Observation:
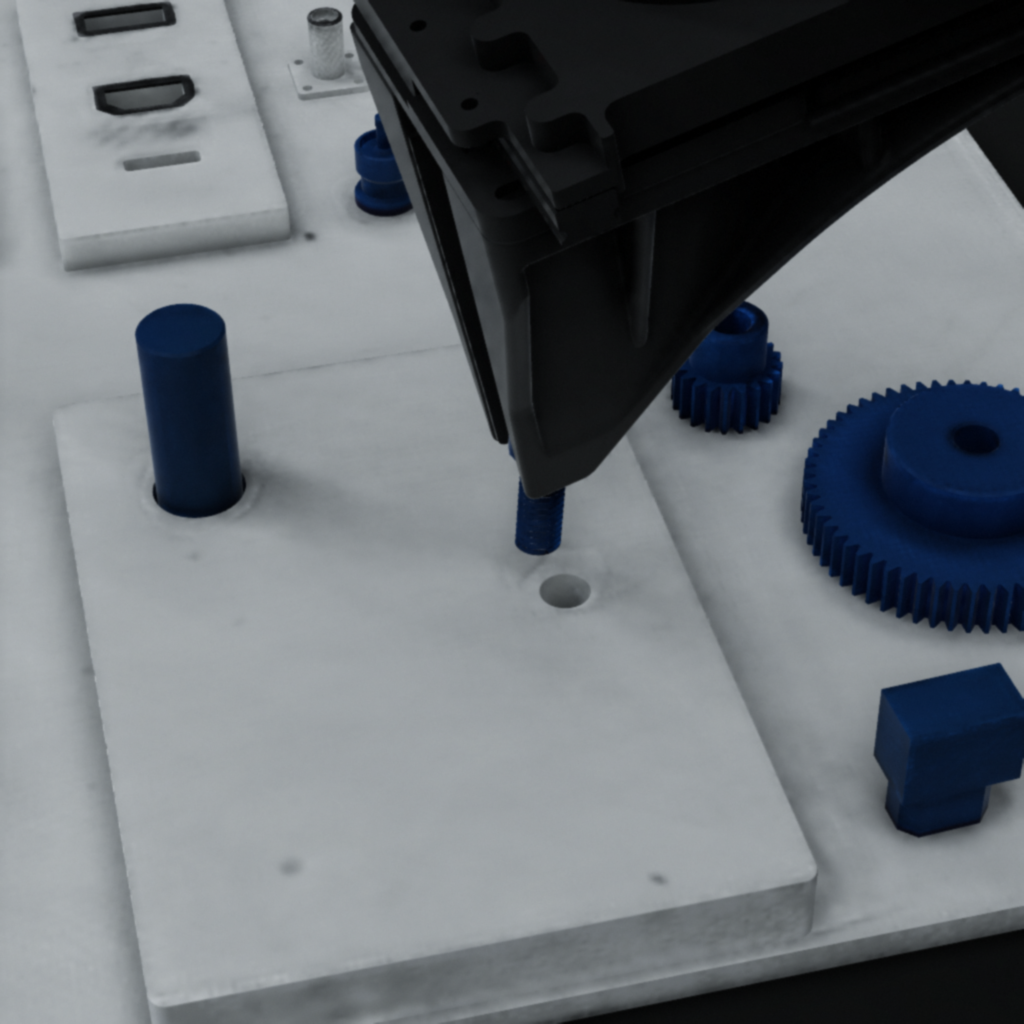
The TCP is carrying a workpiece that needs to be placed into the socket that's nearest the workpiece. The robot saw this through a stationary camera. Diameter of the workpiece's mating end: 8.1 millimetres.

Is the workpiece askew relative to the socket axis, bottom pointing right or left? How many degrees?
Left, 3.7°

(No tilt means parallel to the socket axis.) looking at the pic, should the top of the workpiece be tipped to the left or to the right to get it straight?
left

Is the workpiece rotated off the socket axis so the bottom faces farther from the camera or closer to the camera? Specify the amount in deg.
Closer, 2.3°

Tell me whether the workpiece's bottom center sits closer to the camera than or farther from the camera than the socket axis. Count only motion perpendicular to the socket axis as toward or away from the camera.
Farther

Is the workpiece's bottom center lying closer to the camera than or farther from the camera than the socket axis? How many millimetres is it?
Farther, 5 mm

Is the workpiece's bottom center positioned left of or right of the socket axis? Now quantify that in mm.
Left, 5 mm

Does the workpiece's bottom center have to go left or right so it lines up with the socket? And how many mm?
Right, 5 mm
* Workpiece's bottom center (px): (537, 541)
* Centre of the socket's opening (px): (565, 590)
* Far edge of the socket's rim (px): (565, 573)
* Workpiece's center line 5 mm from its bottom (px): (539, 519)
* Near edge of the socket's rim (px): (565, 607)
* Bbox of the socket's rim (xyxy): [540, 573, 590, 607]
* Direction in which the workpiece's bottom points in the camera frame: [-0.05, 0.78, 0.62]
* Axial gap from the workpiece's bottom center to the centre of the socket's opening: 7 mm
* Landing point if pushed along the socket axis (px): (538, 570)
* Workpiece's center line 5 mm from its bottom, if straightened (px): (537, 520)
